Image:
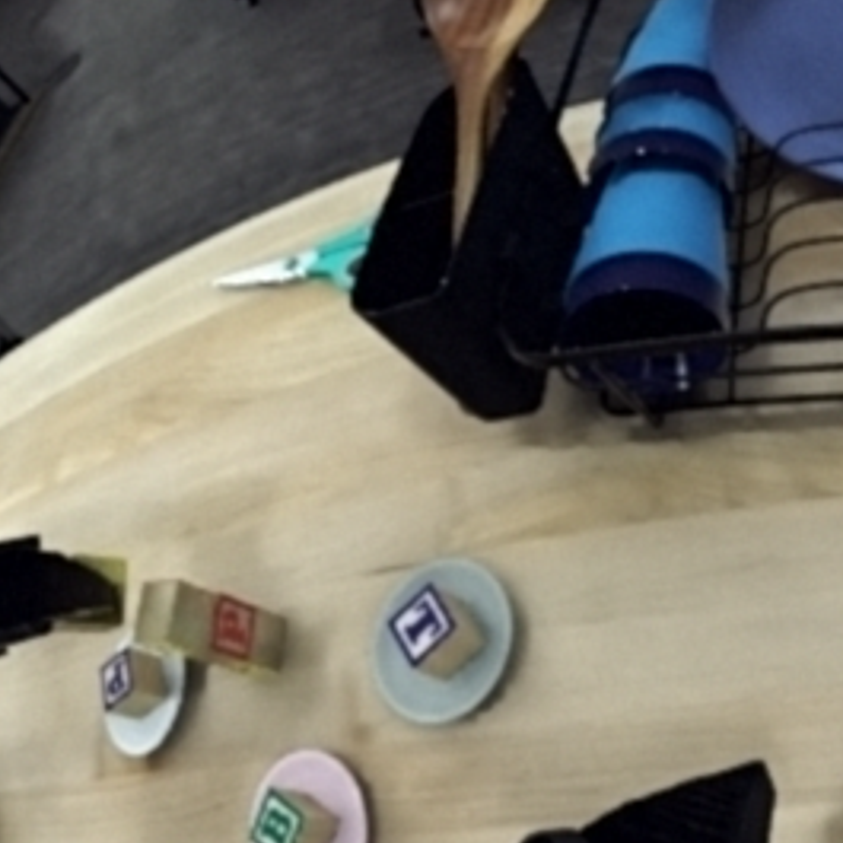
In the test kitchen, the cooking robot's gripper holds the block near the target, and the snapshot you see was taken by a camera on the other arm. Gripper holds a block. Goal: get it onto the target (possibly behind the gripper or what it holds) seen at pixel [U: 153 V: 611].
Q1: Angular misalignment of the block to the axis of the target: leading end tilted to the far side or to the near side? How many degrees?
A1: Near side, 16°
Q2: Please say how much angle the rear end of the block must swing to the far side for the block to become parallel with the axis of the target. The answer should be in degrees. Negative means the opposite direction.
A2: -16
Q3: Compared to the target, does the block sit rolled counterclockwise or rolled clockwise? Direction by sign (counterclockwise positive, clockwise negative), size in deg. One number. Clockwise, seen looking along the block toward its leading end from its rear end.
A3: +3
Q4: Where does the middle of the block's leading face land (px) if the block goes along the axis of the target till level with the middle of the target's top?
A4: (153, 611)
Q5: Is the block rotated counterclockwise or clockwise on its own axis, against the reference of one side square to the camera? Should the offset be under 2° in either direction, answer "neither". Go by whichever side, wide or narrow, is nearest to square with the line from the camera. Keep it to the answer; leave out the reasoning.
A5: Counterclockwise
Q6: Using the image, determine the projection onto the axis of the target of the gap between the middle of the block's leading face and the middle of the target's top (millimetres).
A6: 25.3 mm
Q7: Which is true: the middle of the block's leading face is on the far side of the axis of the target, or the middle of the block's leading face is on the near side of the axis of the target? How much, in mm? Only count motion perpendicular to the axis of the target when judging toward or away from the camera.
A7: Hard to tell from this view: somewhere between 6.0 mm to the near side and 6.0 mm to the far side. I'd look again from closer, or from another side.
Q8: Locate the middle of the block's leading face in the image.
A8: (116, 596)
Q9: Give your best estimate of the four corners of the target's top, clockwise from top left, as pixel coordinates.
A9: (142, 581), (178, 577), (166, 642), (131, 644)
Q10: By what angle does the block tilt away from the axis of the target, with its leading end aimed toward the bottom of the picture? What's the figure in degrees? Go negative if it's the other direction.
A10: -14
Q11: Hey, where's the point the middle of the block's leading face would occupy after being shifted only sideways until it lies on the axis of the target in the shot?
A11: (116, 597)
